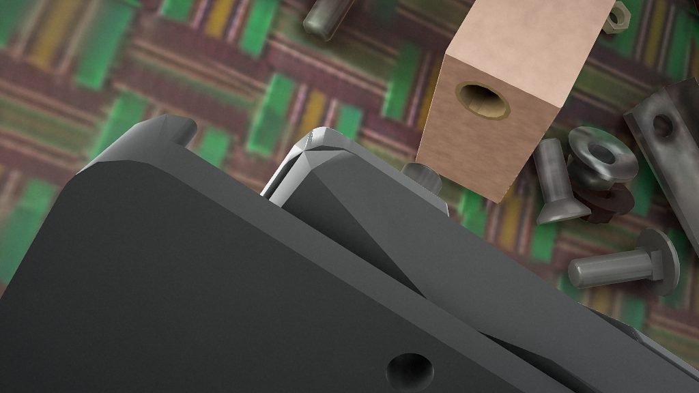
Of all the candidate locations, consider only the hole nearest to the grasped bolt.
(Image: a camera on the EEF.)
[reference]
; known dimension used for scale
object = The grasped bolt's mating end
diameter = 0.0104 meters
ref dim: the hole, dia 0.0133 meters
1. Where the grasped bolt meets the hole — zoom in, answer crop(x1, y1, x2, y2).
crop(360, 30, 570, 240)
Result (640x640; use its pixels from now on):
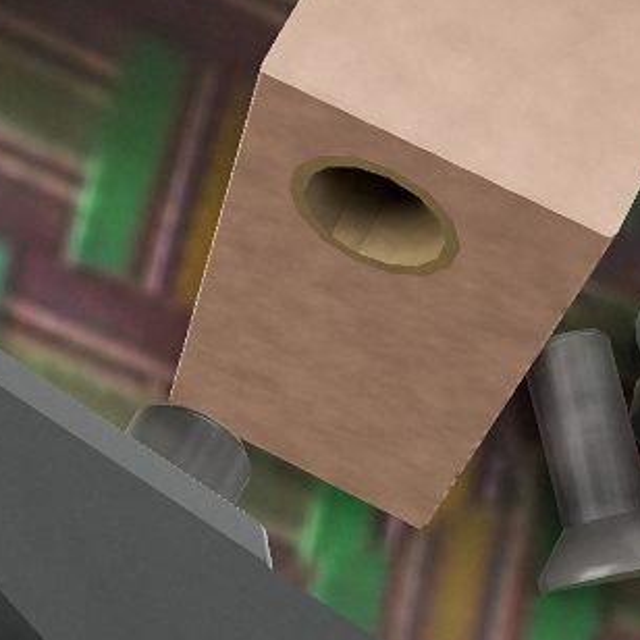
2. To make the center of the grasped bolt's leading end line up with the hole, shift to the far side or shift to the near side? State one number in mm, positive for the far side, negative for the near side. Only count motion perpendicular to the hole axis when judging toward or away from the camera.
7.4
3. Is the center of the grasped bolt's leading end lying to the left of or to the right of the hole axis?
left
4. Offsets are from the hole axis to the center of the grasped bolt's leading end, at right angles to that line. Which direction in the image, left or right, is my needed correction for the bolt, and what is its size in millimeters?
Right, 3.8 mm
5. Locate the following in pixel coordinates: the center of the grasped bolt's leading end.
(199, 433)
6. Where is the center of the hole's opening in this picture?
(373, 217)
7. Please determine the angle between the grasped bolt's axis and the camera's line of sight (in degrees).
67
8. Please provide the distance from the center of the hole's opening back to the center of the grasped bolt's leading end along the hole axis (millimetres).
29.1
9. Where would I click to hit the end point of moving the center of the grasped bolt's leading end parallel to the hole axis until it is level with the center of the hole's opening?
(356, 155)
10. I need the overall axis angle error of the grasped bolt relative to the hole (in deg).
1
